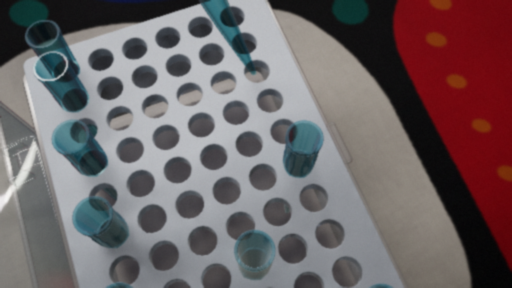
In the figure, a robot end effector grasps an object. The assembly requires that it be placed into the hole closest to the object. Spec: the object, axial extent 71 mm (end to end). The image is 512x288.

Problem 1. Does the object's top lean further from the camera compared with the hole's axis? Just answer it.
yes

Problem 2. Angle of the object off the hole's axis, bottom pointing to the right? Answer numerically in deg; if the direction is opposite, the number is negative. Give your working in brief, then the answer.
Bottom at (253, 73)
30 mm back along its center line: (217, 8)
If it were straight, that would be at (253, 10)
The difference has a component of 35.6 px to the left
At about 4.11 px/mm, that's 35.6 / 4.11 = 8.7 mm
Its top leans asin(8.7 / 30) = 17° that way, so its bottom points to the right
So: 17

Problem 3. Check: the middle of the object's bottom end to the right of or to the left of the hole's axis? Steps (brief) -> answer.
Bottom at (253, 73), hole at (257, 71)
Gap along the axis ≈ 1.3 mm
Pushed straight in, it lands at (254, 75)
Its miss has a component of 3.0 px to the left
Scale that way ≈ 3.36 px/mm
Offset = 3.0 / 3.36 = 0.9 mm
So: left

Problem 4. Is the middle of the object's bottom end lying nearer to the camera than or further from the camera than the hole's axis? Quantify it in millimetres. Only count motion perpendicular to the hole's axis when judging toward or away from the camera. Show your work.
Bottom at (253, 73), hole at (257, 71)
Gap along the axis ≈ 1.3 mm
Pushed straight in, it lands at (254, 75)
Its miss has a component of 4.0 px nearer to the camera
Scale that way ≈ 2.93 px/mm
Offset = 4.0 / 2.93 = 1.4 mm
So: 1.4 mm nearer
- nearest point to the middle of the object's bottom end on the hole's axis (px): (257, 69)
